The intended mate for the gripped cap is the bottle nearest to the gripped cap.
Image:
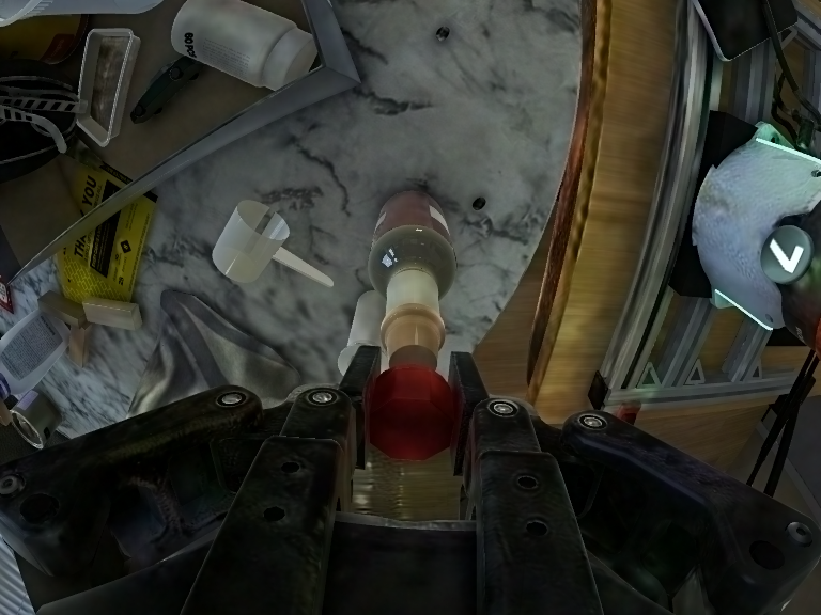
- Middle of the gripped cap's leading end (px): (411,397)
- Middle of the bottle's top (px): (413,364)
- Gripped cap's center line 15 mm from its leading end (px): (409,432)
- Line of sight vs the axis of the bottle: 38°
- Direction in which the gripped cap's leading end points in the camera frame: [0.03, -0.44, 0.90]

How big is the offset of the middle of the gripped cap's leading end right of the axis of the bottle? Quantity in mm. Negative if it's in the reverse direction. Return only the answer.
-0.7

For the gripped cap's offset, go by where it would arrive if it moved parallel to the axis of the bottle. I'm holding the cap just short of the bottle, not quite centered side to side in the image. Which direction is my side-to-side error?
Leftward.

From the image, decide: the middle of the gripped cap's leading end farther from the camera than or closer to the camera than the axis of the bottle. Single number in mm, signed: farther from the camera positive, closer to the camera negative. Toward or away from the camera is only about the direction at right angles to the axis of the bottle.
-8.7

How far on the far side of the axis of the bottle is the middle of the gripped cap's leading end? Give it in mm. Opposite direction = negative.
-8.7

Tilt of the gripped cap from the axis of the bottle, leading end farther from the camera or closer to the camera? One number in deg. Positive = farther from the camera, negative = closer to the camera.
3
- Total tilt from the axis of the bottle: 4°
